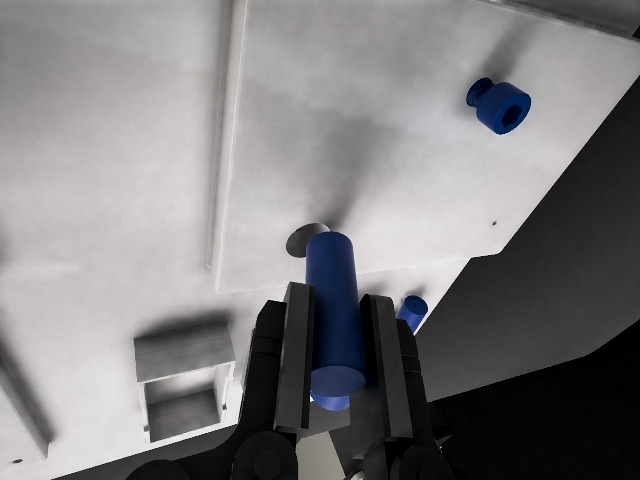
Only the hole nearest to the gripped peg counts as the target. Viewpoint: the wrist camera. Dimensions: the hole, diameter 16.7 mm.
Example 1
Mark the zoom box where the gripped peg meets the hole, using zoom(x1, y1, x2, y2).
zoom(200, 130, 460, 390)
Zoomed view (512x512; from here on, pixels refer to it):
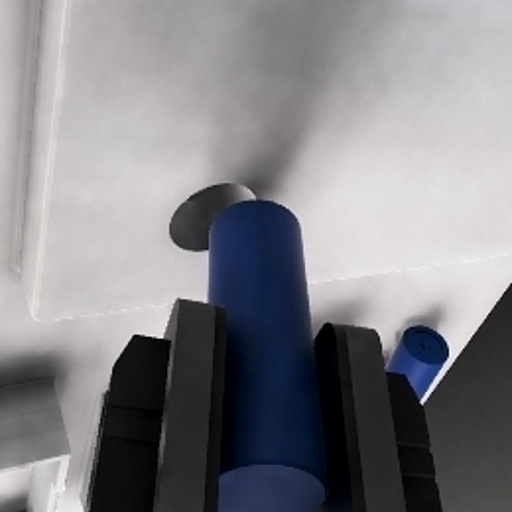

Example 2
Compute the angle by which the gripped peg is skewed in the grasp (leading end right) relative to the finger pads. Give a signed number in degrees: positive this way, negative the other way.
1

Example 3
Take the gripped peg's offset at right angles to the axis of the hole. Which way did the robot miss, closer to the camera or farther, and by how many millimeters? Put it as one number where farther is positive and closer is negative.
-1 mm

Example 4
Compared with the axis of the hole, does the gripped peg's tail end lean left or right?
Left

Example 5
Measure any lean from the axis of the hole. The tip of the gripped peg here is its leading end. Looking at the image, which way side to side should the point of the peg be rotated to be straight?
Left

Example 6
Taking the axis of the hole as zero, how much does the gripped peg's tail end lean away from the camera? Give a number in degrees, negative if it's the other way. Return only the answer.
-14

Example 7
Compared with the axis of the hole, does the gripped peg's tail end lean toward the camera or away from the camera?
Toward

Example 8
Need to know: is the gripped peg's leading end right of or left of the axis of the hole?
Right
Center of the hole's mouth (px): [213, 218]
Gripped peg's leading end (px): [255, 233]
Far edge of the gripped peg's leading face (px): [267, 264]
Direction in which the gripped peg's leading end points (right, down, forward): [0.00, -0.65, 0.76]
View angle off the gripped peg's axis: 42°
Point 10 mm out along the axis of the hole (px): [234, 258]
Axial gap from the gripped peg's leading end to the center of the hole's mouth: 8 mm
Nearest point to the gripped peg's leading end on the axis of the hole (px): [229, 250]
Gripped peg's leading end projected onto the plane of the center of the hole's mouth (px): [238, 202]
